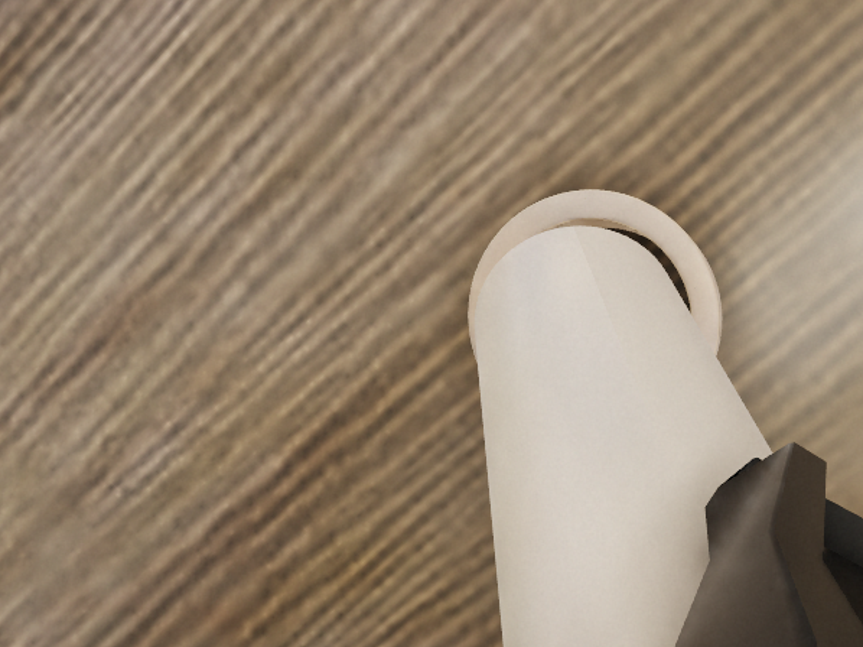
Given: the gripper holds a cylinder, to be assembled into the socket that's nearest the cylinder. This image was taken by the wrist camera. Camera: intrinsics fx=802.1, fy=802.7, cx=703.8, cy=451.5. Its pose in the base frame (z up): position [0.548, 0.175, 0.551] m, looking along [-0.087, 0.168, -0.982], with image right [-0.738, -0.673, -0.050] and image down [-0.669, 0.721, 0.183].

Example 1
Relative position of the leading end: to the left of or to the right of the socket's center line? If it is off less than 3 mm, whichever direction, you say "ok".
ok
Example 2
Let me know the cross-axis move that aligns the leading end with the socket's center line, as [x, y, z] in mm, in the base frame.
[0.4, 0.3, 0.0]
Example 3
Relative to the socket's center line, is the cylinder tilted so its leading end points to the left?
Yes
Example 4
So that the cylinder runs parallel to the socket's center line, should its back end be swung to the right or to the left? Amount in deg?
Left, 17.8 degrees
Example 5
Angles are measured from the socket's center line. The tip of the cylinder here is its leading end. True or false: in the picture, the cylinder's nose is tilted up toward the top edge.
True
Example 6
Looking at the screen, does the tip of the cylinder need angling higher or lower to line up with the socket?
Lower
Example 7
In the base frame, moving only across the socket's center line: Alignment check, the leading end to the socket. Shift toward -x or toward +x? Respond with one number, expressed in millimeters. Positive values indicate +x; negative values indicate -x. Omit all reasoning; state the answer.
0.4
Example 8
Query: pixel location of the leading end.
(579, 324)
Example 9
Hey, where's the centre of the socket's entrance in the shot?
(592, 321)
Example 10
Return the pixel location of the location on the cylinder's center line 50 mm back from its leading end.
(652, 553)
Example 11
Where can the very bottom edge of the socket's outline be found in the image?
(594, 420)
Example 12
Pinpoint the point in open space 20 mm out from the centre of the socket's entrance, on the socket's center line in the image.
(564, 325)
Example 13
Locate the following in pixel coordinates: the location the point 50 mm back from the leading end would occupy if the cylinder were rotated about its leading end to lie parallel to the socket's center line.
(457, 340)
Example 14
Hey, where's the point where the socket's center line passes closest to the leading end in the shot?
(575, 323)
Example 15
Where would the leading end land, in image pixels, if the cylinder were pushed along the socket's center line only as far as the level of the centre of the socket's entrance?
(595, 322)
